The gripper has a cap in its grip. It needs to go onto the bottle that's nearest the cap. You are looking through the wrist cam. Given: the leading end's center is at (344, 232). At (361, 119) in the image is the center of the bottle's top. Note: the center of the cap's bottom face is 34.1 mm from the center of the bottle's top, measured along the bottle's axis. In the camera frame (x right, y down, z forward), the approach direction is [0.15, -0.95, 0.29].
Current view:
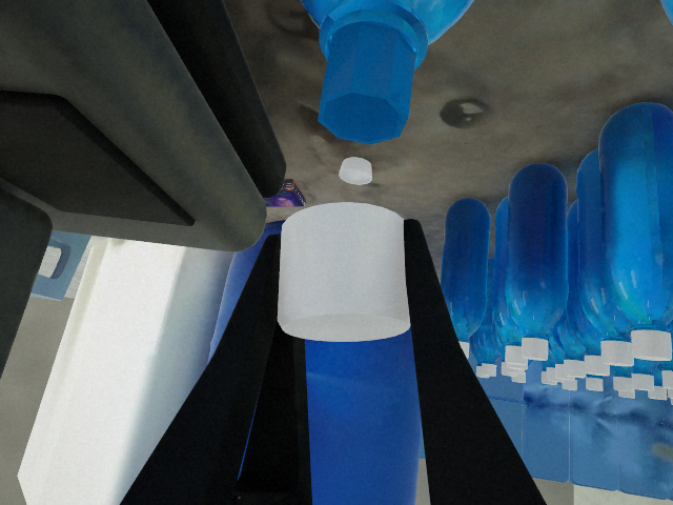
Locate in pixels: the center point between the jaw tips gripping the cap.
(345, 234)
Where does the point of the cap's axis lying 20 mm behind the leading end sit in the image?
(345, 312)
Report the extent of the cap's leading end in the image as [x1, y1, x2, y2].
[281, 202, 407, 256]
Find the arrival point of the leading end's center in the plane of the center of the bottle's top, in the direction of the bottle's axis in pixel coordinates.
(362, 114)
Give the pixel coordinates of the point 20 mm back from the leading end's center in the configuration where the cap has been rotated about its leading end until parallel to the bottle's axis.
(332, 313)
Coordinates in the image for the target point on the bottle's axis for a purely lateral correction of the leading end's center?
(343, 235)
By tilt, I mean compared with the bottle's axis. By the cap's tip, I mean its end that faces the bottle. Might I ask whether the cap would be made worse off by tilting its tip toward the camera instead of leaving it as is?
No
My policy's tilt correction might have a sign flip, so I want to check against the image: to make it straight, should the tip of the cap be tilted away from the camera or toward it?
The tip should be tilted toward the camera.
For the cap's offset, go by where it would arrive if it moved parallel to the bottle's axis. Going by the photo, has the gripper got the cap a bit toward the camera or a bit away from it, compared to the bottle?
A bit toward the camera, 2.5 mm.
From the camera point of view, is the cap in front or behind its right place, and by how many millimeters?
In front, 2.5 mm
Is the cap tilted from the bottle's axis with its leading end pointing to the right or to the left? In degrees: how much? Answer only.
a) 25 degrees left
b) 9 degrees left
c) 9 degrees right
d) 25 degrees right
b
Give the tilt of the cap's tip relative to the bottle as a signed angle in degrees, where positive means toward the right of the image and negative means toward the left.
-9°
